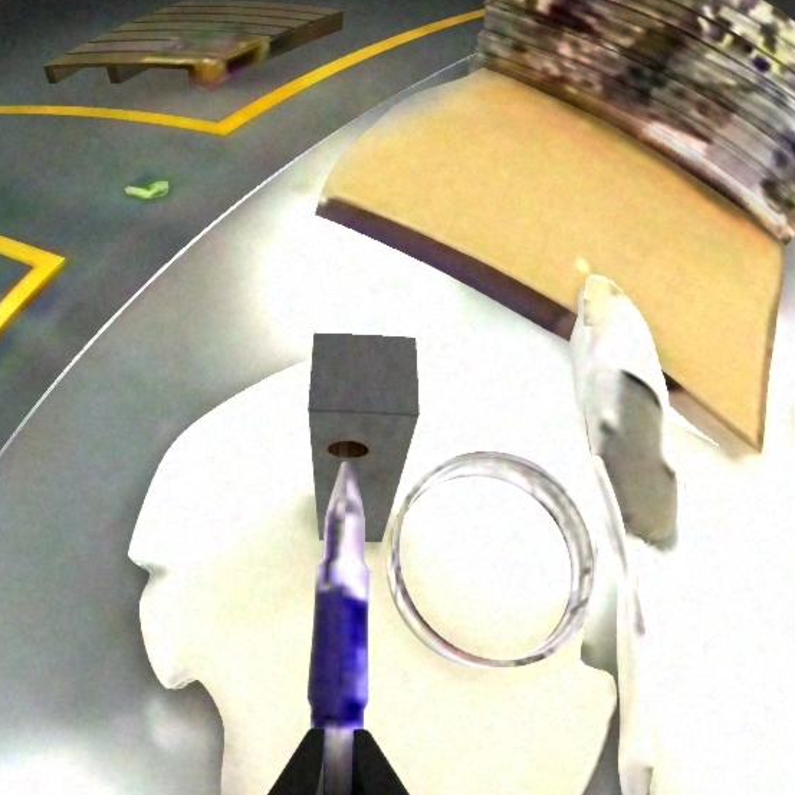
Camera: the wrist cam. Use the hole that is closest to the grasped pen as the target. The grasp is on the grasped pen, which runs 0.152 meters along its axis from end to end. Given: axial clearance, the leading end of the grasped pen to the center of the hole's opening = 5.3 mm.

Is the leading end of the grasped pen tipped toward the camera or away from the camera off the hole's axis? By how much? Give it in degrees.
toward, 0.5 degrees
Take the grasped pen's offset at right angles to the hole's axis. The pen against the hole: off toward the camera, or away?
toward the camera
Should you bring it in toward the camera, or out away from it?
Out away from it
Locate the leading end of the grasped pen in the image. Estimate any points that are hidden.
(347, 463)
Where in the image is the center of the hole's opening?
(348, 450)
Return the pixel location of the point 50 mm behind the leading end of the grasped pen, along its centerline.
(340, 678)
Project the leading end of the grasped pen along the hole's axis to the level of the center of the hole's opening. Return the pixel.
(347, 444)
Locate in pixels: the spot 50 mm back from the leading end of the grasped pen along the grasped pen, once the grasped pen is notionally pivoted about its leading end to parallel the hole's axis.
(340, 678)
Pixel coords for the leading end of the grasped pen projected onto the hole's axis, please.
(347, 469)
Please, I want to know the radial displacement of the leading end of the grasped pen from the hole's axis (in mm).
3.2 mm
